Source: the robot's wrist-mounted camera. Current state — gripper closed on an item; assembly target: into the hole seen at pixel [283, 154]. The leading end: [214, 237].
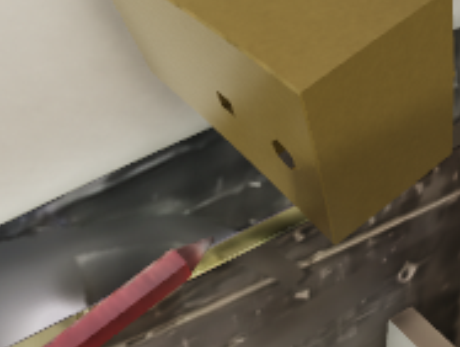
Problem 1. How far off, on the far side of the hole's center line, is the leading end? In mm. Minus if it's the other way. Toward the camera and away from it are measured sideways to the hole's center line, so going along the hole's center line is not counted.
9.6

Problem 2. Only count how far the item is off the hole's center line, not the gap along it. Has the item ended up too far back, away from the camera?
Yes

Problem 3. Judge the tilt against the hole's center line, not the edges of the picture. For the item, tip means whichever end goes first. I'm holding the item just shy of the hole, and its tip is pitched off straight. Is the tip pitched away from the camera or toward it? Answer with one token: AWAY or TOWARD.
AWAY

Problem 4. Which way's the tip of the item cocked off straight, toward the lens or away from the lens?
Away

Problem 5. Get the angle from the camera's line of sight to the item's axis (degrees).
74.9°

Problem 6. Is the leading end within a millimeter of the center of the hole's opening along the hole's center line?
no

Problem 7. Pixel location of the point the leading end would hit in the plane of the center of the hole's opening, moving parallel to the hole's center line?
[289, 181]
